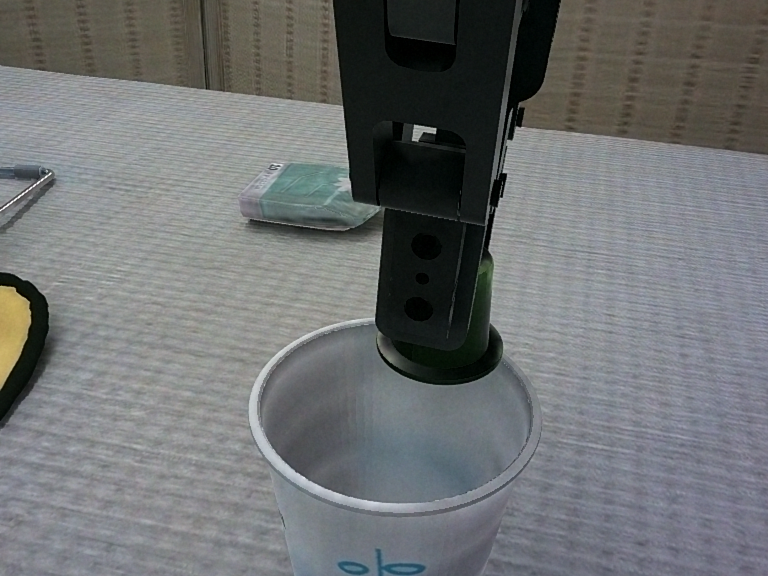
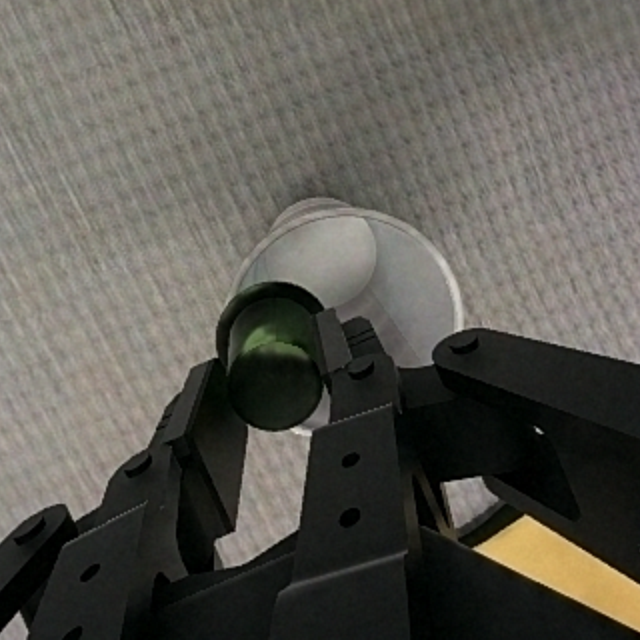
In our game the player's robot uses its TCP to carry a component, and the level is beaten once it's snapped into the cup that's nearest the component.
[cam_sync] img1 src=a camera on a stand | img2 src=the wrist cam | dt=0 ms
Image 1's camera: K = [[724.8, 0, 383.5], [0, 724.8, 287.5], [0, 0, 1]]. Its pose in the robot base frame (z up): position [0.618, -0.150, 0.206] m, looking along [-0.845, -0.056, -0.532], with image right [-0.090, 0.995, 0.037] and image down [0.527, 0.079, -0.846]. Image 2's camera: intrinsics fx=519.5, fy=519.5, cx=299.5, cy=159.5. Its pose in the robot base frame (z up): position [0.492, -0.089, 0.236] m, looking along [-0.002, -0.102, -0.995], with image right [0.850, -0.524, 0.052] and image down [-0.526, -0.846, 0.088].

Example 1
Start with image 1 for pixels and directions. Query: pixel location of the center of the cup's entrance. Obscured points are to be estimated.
(394, 397)
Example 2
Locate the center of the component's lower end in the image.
(439, 345)
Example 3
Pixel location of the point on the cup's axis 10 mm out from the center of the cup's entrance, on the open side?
(396, 366)
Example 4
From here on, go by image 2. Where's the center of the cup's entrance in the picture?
(344, 327)
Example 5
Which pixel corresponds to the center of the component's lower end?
(274, 337)
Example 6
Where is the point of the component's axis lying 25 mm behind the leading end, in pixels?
(275, 381)
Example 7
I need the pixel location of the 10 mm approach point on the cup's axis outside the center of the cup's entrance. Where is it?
(349, 342)
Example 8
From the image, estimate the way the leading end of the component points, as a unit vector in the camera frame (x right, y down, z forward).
[-0.06, -0.09, 0.99]
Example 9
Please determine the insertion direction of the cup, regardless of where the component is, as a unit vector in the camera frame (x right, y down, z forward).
[-0.05, -0.09, 0.99]
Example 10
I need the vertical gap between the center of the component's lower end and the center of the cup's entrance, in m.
0.0039 m
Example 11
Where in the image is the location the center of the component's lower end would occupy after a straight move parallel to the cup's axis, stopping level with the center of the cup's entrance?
(274, 331)
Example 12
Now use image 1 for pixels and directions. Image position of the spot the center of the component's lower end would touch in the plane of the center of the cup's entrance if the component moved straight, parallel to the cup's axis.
(438, 356)
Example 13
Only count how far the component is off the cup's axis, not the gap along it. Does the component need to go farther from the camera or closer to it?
Closer to the camera, by 18.5 mm.
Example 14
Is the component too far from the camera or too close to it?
Too far from the camera, by 18.5 mm.
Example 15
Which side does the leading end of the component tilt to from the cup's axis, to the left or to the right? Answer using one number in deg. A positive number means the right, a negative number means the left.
0.4
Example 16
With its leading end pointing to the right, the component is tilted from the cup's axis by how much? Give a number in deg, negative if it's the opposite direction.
0.4
